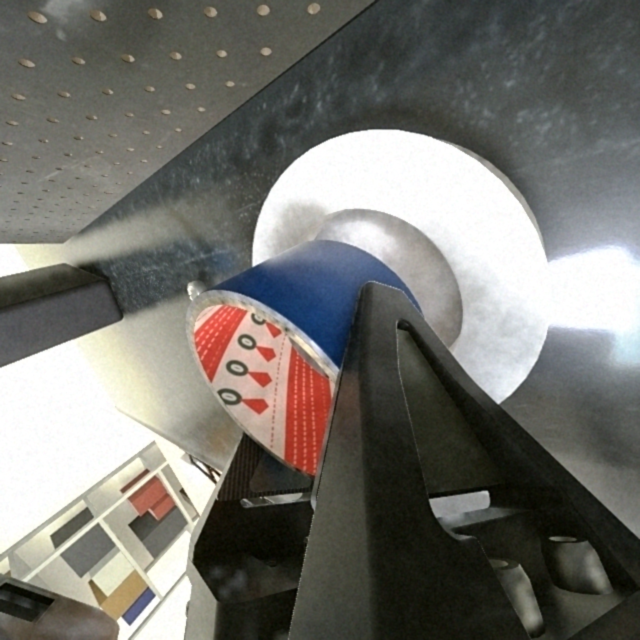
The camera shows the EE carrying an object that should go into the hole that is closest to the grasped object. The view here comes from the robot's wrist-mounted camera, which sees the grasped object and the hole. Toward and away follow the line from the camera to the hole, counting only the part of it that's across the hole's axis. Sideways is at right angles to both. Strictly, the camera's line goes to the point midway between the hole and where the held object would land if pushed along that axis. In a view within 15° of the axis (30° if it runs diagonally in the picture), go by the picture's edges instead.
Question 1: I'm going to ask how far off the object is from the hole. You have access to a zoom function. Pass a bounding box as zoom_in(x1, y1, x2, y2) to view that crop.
zoom_in(190, 130, 540, 480)
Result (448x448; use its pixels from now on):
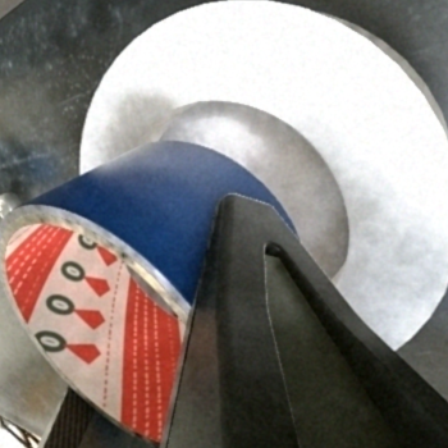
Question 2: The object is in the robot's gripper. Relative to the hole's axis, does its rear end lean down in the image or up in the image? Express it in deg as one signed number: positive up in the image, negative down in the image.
-3
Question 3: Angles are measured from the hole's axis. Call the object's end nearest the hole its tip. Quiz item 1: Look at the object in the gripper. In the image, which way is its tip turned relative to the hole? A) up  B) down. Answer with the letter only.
A
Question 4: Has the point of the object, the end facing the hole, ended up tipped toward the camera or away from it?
Toward the camera
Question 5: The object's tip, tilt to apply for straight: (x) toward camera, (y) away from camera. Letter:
y
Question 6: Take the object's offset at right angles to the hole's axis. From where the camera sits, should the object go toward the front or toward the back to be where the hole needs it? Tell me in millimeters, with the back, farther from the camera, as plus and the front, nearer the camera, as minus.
-12.6 mm
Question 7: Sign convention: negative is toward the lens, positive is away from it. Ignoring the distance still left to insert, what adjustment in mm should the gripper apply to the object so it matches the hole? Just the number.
-12.6
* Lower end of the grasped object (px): (188, 254)
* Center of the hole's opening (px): (215, 228)
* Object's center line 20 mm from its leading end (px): (156, 286)
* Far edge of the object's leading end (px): (139, 296)
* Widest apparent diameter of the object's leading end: 237 px
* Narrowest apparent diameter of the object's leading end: 167 px
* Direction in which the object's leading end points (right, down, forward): [0.56, -0.49, 0.67]
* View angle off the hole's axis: 36 degrees
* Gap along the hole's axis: 5.7 mm
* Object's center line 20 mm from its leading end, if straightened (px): (156, 282)
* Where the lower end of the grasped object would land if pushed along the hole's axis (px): (195, 248)
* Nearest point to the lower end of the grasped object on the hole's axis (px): (208, 235)
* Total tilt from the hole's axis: 5 degrees
